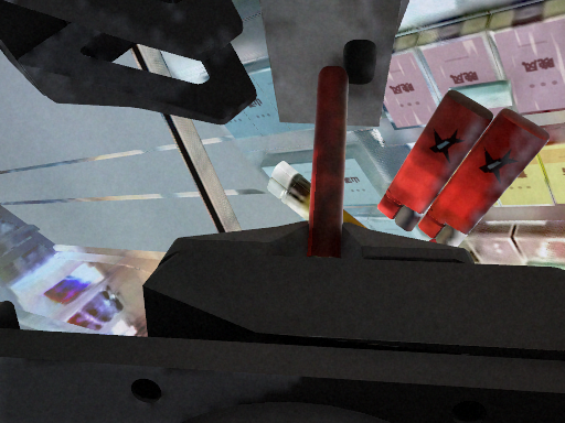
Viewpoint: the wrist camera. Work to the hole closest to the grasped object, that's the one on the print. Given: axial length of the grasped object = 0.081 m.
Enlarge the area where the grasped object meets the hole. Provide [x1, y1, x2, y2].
[160, 0, 470, 310]
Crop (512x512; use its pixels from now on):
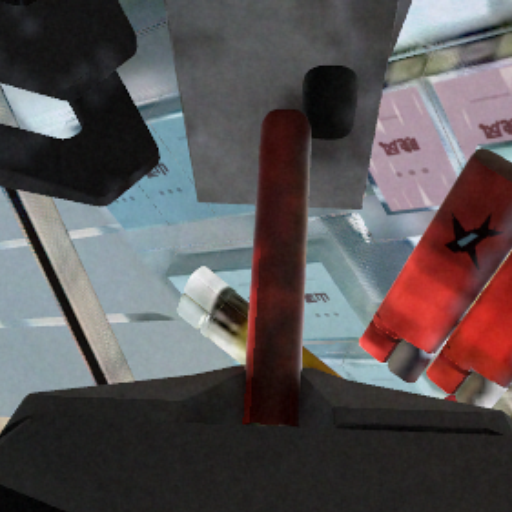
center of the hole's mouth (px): [329, 104]
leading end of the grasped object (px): [286, 139]
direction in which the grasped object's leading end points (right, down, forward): [0.08, -0.94, 0.34]
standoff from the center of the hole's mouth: 4 mm
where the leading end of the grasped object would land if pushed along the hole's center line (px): [287, 121]

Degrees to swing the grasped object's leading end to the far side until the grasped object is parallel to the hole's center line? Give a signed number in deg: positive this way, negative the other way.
+0.6

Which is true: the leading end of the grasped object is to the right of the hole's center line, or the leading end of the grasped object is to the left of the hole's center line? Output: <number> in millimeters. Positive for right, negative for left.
-8

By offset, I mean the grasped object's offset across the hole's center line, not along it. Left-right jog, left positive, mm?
-8 mm

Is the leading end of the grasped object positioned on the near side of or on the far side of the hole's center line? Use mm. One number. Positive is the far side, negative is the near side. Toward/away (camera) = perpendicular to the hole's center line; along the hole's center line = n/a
+6

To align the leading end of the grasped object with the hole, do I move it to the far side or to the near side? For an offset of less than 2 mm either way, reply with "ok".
near side

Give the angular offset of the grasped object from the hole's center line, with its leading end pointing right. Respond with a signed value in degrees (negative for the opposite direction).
-1.1
